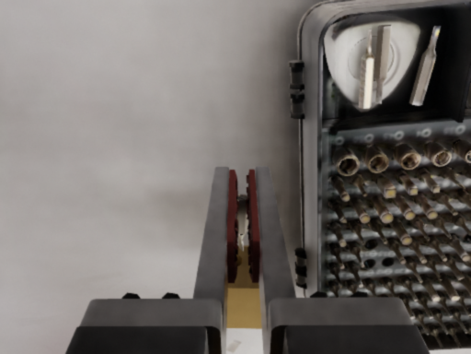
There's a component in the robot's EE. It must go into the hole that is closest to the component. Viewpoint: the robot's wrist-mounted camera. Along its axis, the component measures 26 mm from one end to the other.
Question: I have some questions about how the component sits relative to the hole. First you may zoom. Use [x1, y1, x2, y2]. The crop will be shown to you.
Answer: [190, 190, 290, 290]
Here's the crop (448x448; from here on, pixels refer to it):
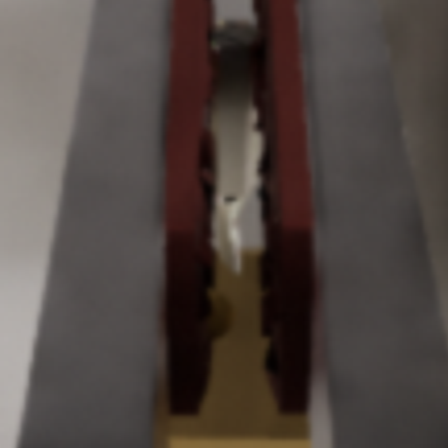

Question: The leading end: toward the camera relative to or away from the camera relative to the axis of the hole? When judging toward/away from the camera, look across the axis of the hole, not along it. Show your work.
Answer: Leading end at (228, 262), hole at (207, 316)
Gap along the axis ≈ 5.4 mm
Pushed straight in, it lands at (231, 295)
Its miss has a component of 17.8 px away from the camera
Scale that way ≈ 9.04 px/mm
Offset = 17.8 / 9.04 = 2.0 mm
Final answer: away

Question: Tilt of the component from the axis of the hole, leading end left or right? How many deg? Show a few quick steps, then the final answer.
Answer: Leading end at (228, 262)
20 mm back along its center line: (232, 87)
If it were straight, that would be at (213, 124)
The difference has a component of 23.7 px right
At about 11.85 px/mm, that's 23.7 / 11.85 = 2.0 mm
Its back end leans asin(2.0 / 20) = 6° that way, so its leading end points left
Final answer: left, 6°

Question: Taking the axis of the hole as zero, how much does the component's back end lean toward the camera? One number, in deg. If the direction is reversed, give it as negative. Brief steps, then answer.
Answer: Leading end at (228, 262)
20 mm back along its center line: (232, 87)
If it were straight, that would be at (213, 124)
The difference has a component of 38.9 px away from the camera
At about 8.97 px/mm, that's 38.9 / 8.97 = 4.3 mm
Its back end leans asin(4.3 / 20) = 12° that way, so its leading end points toward the camera
Final answer: -12

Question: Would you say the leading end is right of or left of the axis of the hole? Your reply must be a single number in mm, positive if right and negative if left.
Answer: 2.5
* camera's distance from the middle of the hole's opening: 15.4 cm
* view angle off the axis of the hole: 33°
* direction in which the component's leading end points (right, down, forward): [-0.01, 0.86, 0.51]
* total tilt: 14°
